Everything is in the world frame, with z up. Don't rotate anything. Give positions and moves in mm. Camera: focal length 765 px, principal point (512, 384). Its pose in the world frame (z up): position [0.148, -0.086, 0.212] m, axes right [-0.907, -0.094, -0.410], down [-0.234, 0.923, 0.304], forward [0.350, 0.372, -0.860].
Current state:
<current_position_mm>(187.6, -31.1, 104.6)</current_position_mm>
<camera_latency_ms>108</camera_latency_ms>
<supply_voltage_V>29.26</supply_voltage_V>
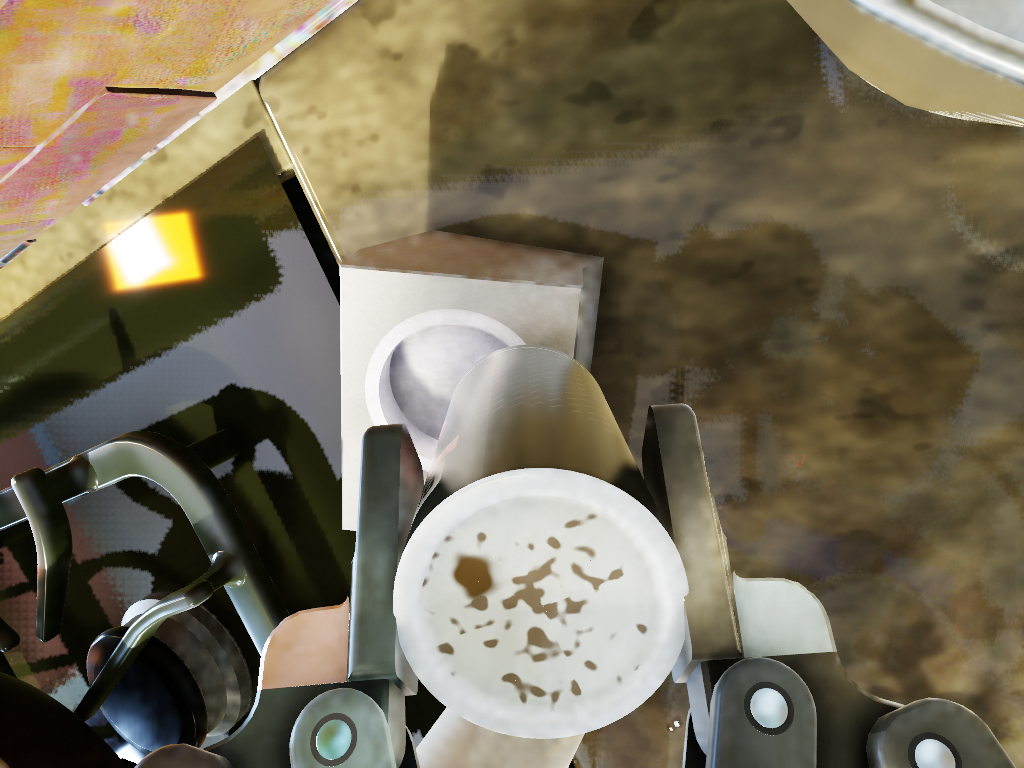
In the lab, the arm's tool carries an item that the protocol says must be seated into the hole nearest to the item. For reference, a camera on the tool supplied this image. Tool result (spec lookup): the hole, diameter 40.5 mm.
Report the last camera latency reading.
108 ms
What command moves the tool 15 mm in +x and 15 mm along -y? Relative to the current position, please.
(15.0, -15.0, 0.0)
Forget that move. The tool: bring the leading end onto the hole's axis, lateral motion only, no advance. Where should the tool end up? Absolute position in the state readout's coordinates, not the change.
(206.1, -31.7, 111.3)
